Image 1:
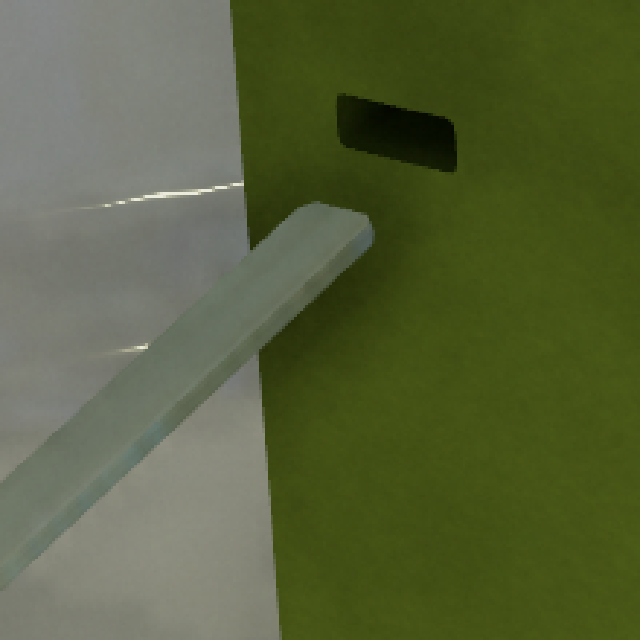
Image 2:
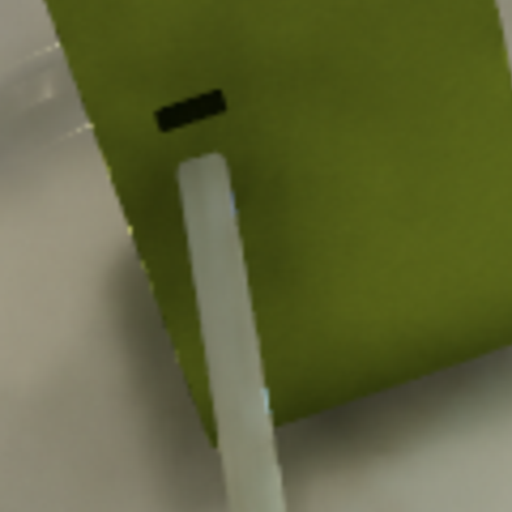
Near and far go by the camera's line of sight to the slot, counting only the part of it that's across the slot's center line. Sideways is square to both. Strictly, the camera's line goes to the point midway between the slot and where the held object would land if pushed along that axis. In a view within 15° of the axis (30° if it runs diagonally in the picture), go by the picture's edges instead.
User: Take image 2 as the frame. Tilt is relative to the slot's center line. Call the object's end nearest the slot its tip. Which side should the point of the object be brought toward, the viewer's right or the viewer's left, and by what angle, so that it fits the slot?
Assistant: The viewer's left, 9°
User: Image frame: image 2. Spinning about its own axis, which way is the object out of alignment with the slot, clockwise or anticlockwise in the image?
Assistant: It's out anticlockwise.
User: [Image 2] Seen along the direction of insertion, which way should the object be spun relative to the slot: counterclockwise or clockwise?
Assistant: It should be spun clockwise.
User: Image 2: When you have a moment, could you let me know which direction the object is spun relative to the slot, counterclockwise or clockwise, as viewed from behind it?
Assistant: Counterclockwise
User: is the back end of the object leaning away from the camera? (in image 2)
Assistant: yes
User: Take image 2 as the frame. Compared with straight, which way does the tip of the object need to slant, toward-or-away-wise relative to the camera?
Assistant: Away from the camera
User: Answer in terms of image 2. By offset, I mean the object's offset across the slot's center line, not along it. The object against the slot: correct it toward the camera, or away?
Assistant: toward the camera
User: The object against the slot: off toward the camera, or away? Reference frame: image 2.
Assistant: away
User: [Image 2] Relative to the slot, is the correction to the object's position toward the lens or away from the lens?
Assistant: Toward the lens
